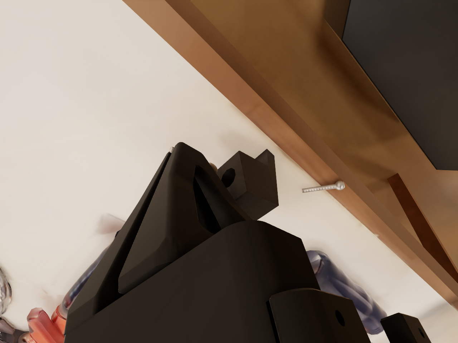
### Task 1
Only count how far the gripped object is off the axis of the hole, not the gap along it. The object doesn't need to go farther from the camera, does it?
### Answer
No, it doesn't.

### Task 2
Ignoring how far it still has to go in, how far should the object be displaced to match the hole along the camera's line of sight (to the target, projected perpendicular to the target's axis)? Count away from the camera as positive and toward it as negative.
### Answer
-2.9 mm

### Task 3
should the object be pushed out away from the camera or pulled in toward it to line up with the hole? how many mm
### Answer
pulled in toward the camera, 2.9 mm
